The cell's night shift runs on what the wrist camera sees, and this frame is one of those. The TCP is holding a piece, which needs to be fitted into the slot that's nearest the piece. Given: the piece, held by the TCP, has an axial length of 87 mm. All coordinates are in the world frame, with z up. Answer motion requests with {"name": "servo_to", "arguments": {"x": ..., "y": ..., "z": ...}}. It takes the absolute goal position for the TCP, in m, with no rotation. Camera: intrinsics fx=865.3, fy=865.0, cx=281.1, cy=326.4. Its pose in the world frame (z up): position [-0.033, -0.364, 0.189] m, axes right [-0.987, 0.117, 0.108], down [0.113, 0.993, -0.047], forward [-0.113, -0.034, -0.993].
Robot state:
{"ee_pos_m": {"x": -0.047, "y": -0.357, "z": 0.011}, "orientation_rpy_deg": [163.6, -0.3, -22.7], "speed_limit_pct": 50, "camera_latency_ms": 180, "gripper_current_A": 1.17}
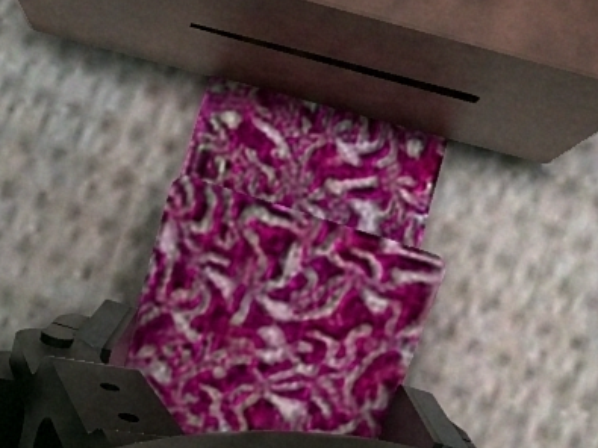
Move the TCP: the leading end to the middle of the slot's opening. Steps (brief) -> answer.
Now at {"x": -0.047, "y": -0.357, "z": 0.011}
Move by {"x": -0.008, "y": -0.030, "z": 0.000}
x: -0.047 - 0.008 = -0.055
y: -0.357 - 0.030 = -0.387
z: 0.011 + 0.000 = 0.011
Answer: {"name": "servo_to", "arguments": {"x": -0.055, "y": -0.387, "z": 0.011}}
